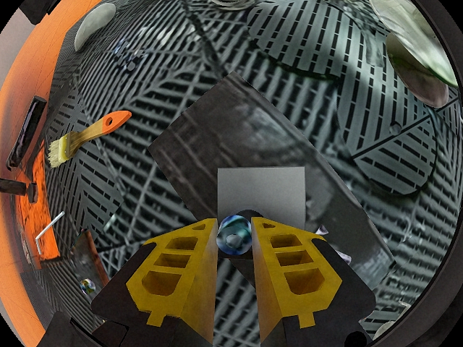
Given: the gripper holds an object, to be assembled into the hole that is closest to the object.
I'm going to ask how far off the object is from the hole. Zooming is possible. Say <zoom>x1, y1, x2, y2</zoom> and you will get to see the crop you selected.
<zoom>180, 170, 290, 280</zoom>
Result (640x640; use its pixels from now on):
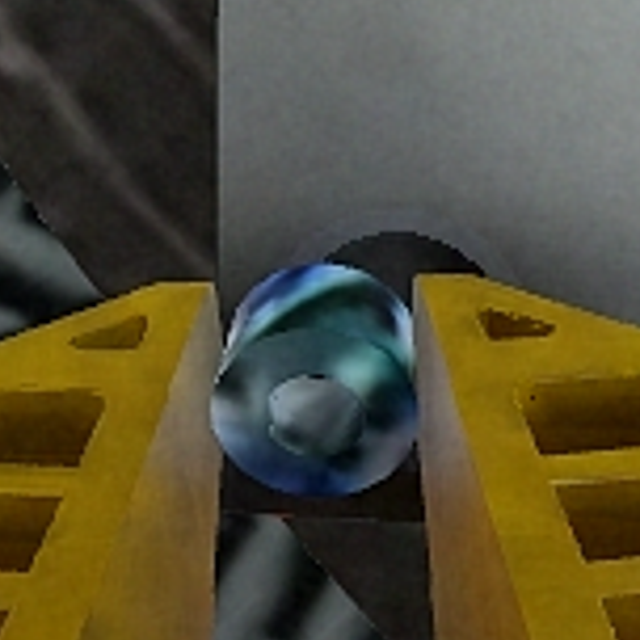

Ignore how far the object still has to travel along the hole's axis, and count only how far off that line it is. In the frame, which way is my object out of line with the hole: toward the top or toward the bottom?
top

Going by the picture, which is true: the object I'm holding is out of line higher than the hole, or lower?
higher

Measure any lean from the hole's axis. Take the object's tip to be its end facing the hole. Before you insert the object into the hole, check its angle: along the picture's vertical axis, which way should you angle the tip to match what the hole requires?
Down

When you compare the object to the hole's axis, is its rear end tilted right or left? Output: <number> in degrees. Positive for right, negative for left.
+5

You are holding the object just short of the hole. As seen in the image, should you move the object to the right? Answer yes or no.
Yes

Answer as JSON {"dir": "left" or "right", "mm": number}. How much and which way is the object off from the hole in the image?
{"dir": "left", "mm": 6.3}

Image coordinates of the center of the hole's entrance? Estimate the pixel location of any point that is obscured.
(396,342)

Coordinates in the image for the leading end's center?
(323,341)

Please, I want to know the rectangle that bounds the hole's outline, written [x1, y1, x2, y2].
[287, 233, 508, 447]

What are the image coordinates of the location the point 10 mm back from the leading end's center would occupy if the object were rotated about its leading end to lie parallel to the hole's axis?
(306,363)

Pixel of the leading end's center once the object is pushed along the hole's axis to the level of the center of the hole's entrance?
(336,325)

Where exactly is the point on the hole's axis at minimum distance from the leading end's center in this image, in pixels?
(388,359)
